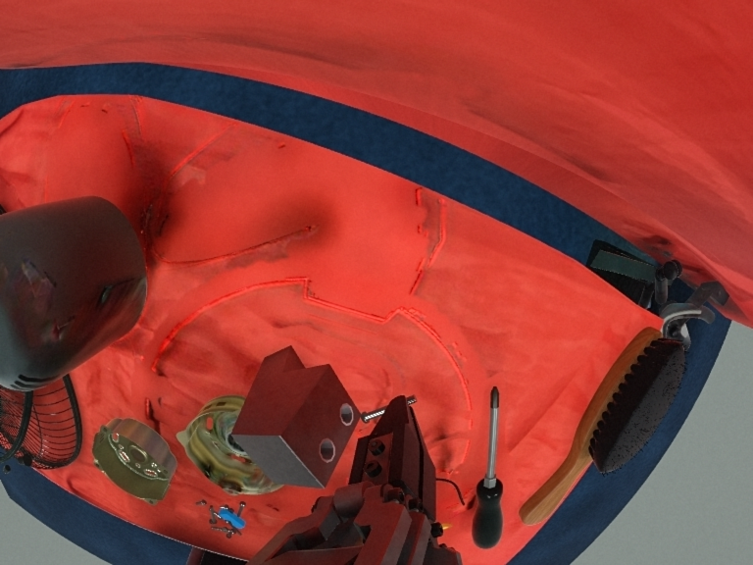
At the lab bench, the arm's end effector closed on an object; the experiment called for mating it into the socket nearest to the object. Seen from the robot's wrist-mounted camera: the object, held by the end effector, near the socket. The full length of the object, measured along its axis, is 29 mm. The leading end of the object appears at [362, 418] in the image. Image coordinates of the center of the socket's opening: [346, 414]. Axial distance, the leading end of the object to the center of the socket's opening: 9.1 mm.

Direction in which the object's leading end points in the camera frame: [-0.88, 0.44, 0.19]
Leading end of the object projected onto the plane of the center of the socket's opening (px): [347, 420]
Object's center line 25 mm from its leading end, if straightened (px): [408, 413]
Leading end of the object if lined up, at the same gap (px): [361, 412]

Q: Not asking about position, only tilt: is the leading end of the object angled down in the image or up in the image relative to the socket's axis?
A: Down

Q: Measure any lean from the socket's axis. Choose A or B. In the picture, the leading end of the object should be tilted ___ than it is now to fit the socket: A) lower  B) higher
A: B

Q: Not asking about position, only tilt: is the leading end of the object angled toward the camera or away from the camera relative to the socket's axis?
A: Toward

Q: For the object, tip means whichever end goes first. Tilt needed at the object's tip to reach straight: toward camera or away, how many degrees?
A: Away, 10°
